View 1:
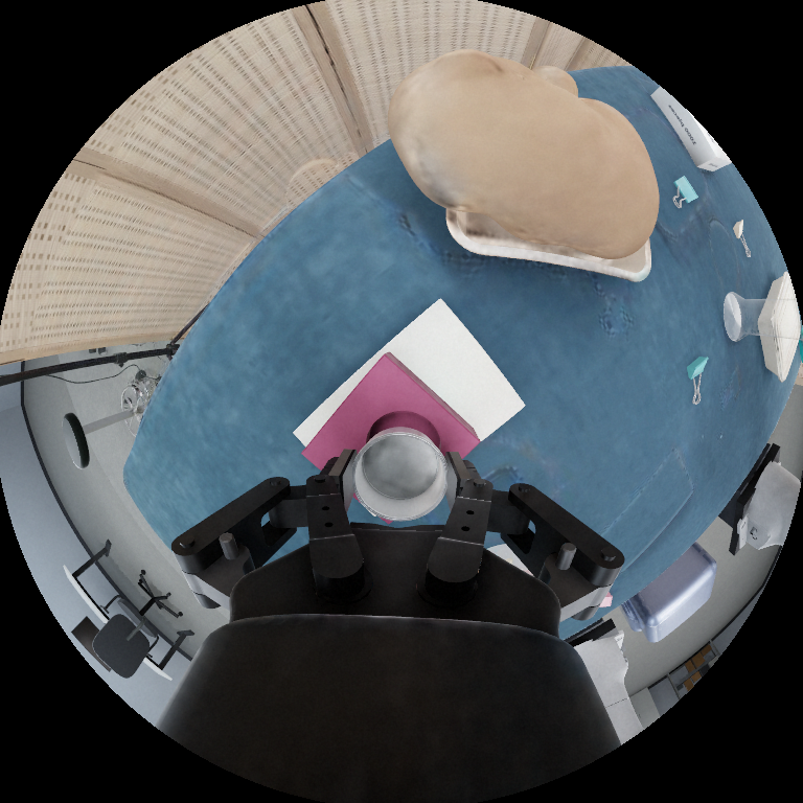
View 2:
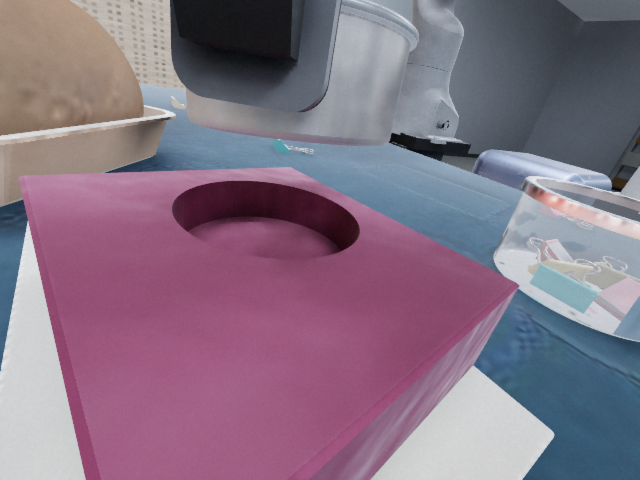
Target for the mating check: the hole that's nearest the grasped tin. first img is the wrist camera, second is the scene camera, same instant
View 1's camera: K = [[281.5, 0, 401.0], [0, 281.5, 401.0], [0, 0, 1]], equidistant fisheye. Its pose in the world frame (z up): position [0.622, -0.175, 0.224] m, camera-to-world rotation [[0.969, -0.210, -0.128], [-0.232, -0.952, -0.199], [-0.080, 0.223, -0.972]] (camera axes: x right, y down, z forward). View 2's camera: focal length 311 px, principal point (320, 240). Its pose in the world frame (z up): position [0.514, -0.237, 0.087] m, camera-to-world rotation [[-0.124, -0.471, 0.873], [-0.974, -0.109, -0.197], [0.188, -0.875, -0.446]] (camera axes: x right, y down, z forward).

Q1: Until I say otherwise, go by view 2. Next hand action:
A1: Tilt the grasped tin's back end 4 degrees to the right and 5 degrees nearer to the camera, pivoting on its leading end. Move the grasped tin 3 mm to the left. Then slide it straight in.

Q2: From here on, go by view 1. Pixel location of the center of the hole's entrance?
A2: (403, 447)

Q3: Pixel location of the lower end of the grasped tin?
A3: (400, 465)

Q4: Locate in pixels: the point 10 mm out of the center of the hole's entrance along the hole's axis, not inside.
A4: (401, 453)

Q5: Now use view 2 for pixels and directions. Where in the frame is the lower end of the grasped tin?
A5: (292, 132)

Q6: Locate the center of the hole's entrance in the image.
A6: (271, 211)

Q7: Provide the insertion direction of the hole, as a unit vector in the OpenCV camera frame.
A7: [-0.19, 0.88, 0.45]

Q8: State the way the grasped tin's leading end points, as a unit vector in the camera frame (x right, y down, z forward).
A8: [-0.11, 0.92, 0.38]

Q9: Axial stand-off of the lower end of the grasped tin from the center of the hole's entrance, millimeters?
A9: 21 mm

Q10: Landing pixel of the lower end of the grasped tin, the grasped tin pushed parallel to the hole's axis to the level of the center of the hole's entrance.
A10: (280, 213)

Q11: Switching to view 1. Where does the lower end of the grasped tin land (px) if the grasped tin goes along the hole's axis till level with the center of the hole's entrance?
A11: (403, 450)

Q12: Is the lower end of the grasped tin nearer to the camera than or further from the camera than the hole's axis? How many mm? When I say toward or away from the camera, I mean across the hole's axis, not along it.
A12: 3 mm further

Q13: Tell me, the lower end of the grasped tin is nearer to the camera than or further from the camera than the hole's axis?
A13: Further
